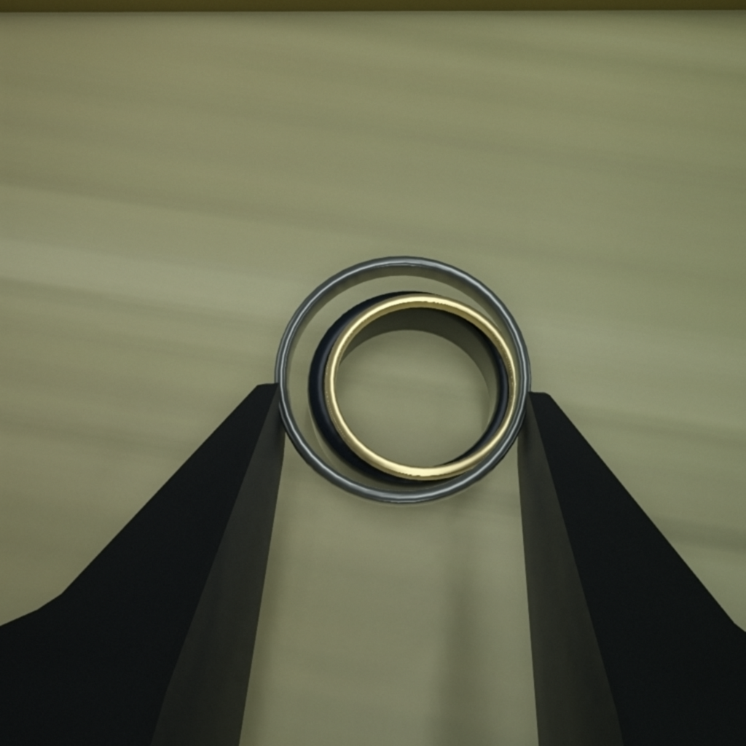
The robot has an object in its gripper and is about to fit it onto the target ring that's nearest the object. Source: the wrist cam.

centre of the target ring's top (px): [423, 380]
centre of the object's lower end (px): [401, 381]
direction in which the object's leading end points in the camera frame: [0.03, 0.27, 0.96]
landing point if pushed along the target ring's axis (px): [396, 443]
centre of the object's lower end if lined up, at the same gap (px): [434, 304]
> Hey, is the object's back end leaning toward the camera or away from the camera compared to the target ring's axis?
toward
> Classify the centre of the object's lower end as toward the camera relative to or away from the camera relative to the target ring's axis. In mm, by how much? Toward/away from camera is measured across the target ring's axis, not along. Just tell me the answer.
toward, 7 mm
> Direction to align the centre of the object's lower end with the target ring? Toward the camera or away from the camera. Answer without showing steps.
away
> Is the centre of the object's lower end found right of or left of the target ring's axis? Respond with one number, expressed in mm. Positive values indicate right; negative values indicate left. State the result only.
-2
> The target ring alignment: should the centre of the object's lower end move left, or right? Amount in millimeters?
right, 2 mm
